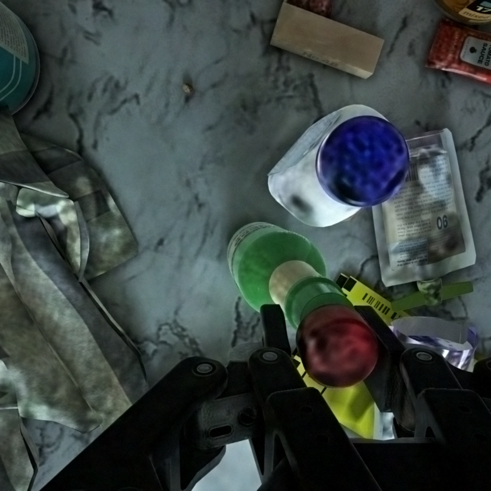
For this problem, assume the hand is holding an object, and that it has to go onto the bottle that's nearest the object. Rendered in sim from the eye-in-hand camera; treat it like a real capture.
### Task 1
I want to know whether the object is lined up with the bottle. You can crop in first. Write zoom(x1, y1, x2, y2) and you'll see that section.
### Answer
zoom(270, 250, 400, 380)
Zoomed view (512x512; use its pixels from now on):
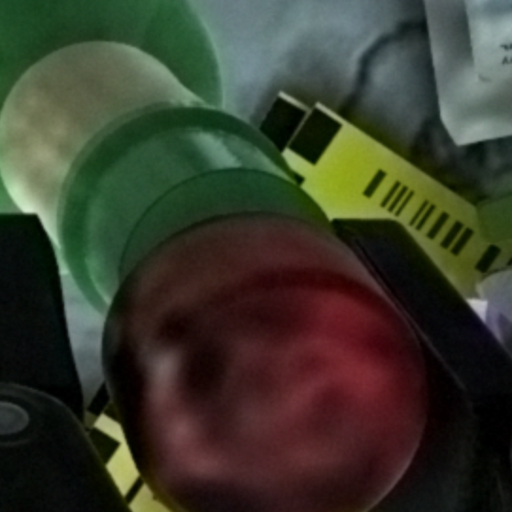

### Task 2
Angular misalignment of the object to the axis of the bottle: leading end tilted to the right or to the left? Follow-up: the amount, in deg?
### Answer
Left, 1°

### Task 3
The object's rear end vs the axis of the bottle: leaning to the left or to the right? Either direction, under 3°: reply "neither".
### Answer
neither

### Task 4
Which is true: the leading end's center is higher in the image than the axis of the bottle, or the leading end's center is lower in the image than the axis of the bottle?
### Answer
Lower

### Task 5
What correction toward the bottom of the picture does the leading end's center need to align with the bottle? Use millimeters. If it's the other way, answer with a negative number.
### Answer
-2

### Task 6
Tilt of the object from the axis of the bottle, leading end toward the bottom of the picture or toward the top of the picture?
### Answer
Up

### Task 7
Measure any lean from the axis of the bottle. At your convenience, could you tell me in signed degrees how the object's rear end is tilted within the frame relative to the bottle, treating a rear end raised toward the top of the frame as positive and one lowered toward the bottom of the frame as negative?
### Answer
-8°
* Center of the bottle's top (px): (232, 281)
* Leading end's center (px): (241, 341)
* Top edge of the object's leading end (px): (250, 209)
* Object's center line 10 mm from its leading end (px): (274, 399)
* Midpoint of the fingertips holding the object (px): (173, 305)
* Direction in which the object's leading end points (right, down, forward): [-0.08, -0.26, 0.96]
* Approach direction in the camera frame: [-0.07, -0.13, 0.99]
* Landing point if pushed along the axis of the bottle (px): (209, 300)
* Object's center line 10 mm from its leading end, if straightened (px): (274, 383)
